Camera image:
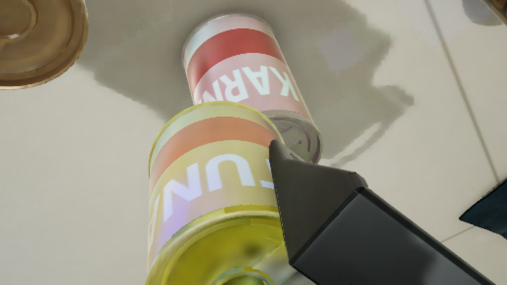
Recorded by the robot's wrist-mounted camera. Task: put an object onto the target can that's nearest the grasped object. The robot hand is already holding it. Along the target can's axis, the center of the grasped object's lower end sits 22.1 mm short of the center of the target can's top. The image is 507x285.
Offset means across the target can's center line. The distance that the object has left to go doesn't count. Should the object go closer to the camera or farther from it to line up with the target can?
Farther

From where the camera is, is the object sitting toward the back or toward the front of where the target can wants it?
front

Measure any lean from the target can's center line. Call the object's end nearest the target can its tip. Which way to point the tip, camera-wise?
Toward the camera.

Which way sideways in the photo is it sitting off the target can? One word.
left

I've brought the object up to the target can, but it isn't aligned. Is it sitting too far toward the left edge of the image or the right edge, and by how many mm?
The left edge, 19.9 mm

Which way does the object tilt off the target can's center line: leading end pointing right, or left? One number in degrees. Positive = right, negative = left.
0
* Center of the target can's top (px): (266, 159)
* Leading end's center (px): (218, 165)
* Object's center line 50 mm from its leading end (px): (233, 239)
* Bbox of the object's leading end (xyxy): [148, 100, 286, 224]
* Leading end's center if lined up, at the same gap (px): (279, 197)
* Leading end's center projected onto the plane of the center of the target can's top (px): (208, 126)
